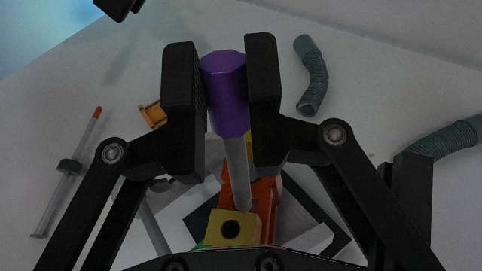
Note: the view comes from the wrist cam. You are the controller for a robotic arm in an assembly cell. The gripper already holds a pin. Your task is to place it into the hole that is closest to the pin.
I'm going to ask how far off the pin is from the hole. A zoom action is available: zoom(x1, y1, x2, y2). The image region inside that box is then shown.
zoom(190, 160, 290, 260)
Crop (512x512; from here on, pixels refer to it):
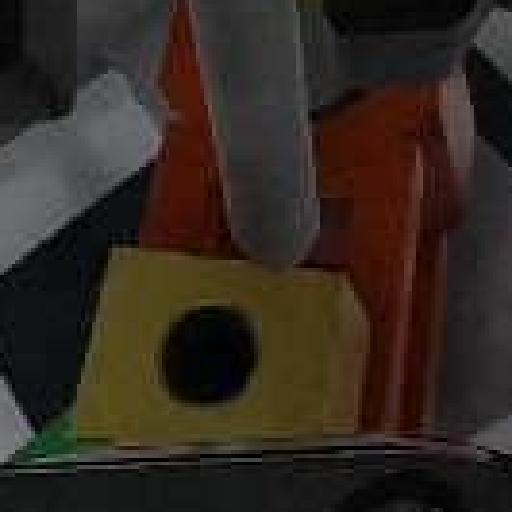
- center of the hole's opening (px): [207, 354]
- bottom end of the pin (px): [278, 248]
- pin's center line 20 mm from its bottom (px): [259, 116]
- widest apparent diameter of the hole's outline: 99 px
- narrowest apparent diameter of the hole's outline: 89 px
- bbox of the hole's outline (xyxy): [162, 306, 253, 403]
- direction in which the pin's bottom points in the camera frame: [0.09, 0.72, 0.68]
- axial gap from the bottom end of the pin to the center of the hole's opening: 7 mm
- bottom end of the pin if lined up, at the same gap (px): [190, 332]
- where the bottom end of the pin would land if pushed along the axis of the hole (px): [292, 272]
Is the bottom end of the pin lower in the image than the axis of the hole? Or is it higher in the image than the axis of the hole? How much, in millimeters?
7 mm higher
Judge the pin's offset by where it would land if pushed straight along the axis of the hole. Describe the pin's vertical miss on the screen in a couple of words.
Too far up
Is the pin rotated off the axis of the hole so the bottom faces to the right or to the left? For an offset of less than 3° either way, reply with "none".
left
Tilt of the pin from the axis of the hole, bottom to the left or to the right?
left
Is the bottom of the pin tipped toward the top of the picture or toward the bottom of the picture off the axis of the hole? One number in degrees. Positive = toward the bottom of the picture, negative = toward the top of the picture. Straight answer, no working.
11
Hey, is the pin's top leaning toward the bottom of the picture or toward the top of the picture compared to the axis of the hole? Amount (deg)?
11° up
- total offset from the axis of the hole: 11 mm
